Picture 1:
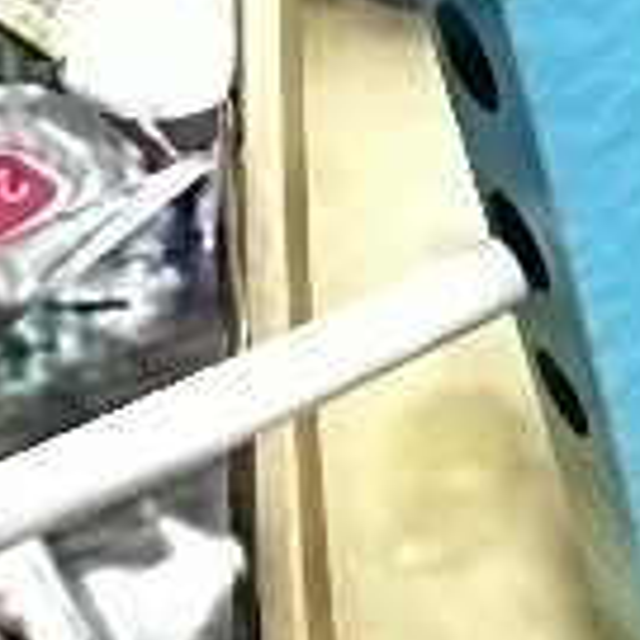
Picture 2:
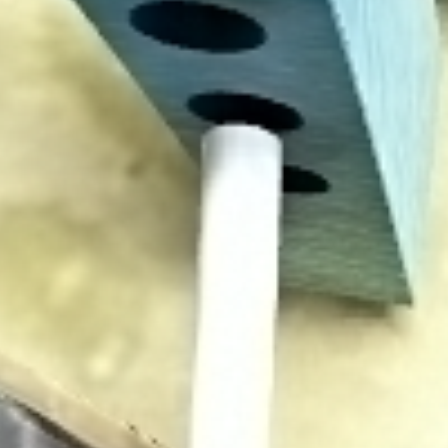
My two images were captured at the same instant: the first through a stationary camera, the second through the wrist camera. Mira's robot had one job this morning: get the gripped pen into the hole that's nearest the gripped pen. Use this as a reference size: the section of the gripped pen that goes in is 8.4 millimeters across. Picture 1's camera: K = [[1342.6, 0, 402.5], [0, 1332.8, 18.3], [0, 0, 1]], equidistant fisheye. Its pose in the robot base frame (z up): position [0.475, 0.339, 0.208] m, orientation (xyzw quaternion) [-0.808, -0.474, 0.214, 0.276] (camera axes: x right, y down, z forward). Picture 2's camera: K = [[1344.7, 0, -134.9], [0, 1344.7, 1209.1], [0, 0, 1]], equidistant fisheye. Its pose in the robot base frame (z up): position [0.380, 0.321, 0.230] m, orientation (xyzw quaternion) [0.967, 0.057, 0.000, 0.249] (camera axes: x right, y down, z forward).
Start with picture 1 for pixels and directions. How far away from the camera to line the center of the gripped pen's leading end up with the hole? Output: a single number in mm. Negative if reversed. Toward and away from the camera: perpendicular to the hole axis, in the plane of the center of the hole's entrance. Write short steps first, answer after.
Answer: Picture 1: leading end at [507, 270], hole at [519, 241]
Picture 2: leading end at [242, 137], hole at [245, 112]
Let g be the gap along the axis, d the offset away from picture 1's camera, and s the offset downward in picture 1
s ≈ 2.2 mm
In picture 1 it looks 2.5 mm out along the axis: 0.97 g + 0.25 d = 2.5
In picture 2 it looks 0.1 mm across the axis (right is positive): -0.62 d + 0.78 s = 0.1
Solving: g = 1.9 mm, d = 2.6 mm
=> -2.6
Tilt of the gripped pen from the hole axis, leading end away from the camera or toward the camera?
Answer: Away
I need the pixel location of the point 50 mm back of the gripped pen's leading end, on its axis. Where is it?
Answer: [84, 469]
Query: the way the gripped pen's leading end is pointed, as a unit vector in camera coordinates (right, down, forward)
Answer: [0.86, -0.36, 0.35]
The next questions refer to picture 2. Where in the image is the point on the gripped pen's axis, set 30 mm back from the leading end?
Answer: [230, 383]
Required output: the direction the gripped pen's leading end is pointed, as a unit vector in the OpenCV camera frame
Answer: [0.06, -0.92, -0.39]
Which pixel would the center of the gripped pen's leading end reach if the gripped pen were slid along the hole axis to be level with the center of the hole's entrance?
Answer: [244, 122]
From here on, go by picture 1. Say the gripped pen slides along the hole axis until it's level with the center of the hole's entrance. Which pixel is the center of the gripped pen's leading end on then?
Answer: [522, 262]
